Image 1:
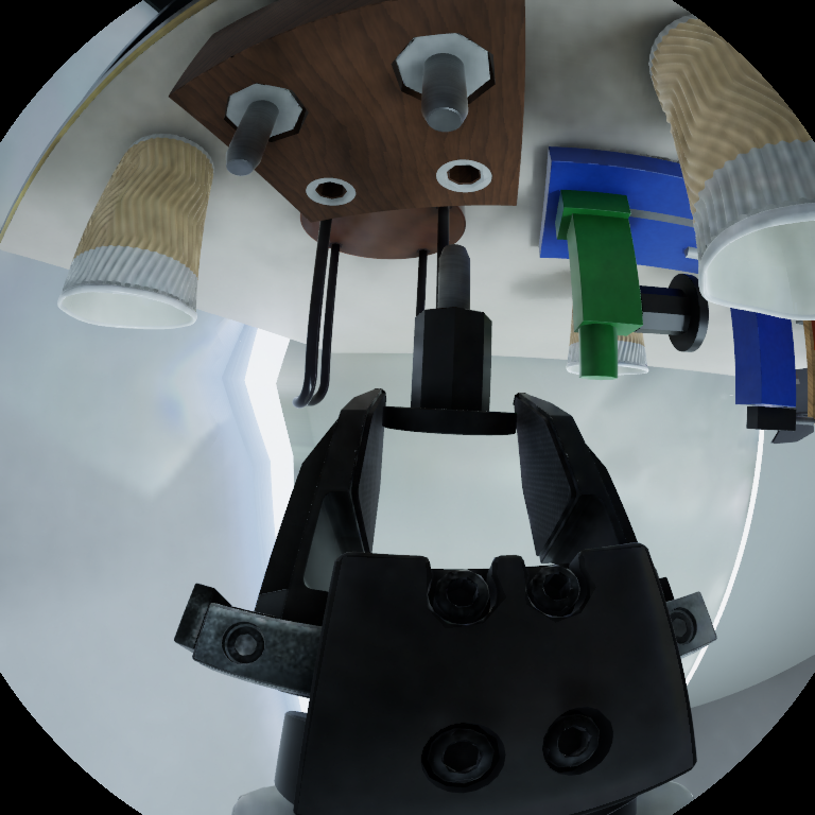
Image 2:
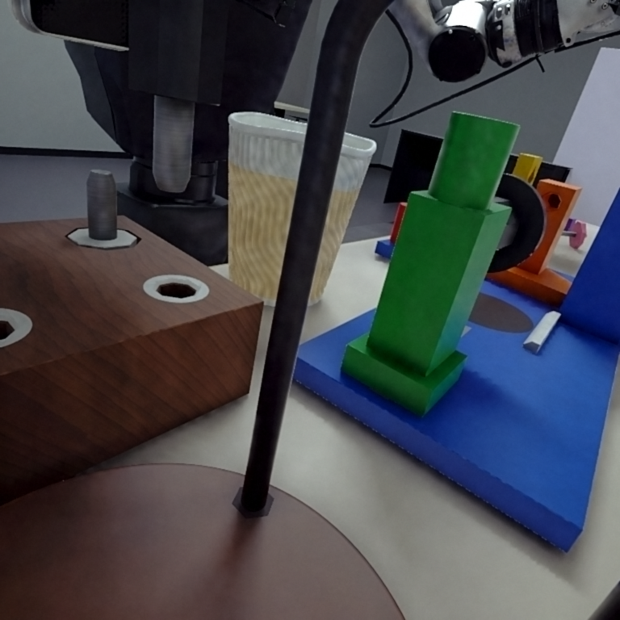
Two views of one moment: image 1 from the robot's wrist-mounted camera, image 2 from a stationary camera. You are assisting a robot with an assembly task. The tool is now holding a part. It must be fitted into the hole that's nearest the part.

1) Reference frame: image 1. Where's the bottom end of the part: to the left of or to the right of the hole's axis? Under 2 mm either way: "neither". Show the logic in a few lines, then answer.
Leading end at (454, 248), hole at (464, 176)
Gap along the axis ≈ 31.3 mm
Pushed straight in, it lands at (454, 175)
Its miss has a component of 9.6 px to the left
Scale that way ≈ 2.79 px/mm
Offset = 9.6 / 2.79 = 3.4 mm
=> left
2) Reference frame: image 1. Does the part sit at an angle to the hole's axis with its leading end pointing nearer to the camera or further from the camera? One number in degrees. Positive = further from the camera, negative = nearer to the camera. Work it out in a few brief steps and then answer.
If it were straight, the part would be seen about 63° from end-on
It's seen about 63° from end-on
Its tail end leans 63 - 63 = 0°
=> 0
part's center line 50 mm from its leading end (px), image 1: (450, 402)
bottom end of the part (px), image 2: (171, 189)
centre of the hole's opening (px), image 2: (176, 288)
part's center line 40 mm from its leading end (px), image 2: (178, 24)
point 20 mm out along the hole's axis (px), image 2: (180, 227)
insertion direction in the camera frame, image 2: [-0.19, 0.88, 0.44]
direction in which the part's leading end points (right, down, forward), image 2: [-0.18, 0.88, 0.43]
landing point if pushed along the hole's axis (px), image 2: (165, 288)
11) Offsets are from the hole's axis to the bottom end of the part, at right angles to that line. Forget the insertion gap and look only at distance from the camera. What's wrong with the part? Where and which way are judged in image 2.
Too close to the camera.
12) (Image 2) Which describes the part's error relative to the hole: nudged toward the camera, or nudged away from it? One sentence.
It's nudged toward the camera.
